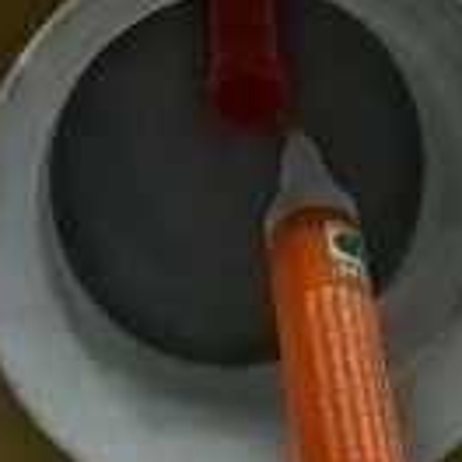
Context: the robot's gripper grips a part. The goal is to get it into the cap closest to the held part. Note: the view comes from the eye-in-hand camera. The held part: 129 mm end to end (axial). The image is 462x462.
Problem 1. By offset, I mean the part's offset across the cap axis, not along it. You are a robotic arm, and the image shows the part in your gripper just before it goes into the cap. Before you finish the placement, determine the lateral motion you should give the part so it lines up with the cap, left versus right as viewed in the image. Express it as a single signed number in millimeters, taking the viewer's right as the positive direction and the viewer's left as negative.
-9 mm

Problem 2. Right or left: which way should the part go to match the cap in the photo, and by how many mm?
Left, 9 mm

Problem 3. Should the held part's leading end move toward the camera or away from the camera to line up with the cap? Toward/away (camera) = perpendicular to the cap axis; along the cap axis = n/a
toward

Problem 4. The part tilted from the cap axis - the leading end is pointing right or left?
left

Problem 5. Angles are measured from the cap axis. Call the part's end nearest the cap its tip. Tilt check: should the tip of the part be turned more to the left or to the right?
right

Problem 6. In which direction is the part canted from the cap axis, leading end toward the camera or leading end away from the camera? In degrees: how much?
away, 8.6°

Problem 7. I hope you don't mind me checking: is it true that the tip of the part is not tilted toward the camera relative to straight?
Yes

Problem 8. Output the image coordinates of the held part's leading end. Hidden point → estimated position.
[296, 132]

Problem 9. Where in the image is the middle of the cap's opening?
[248, 100]

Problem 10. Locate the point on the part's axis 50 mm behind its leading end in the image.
[326, 320]

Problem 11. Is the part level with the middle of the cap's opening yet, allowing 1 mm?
no

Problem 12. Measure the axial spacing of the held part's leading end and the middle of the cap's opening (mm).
9 mm

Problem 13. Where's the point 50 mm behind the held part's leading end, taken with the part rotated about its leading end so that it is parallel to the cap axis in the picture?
[318, 349]

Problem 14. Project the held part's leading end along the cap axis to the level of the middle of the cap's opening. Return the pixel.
[293, 99]
